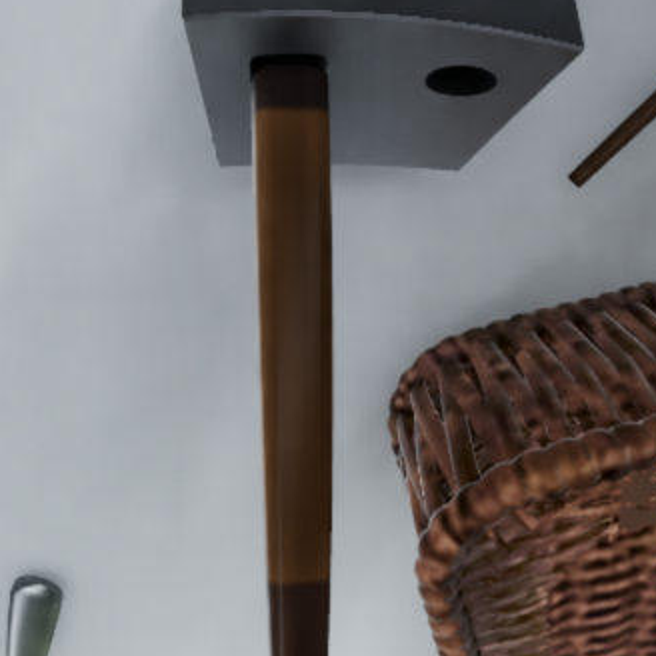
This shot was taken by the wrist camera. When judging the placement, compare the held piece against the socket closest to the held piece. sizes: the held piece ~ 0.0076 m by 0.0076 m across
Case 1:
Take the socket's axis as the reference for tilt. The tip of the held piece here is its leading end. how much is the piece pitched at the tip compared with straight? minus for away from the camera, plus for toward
+6°

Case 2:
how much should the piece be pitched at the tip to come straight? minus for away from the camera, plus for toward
-6°

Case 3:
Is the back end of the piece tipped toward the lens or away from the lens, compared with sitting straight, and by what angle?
Away from the lens, 6°

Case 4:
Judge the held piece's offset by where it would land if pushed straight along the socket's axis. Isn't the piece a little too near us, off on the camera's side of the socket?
Yes
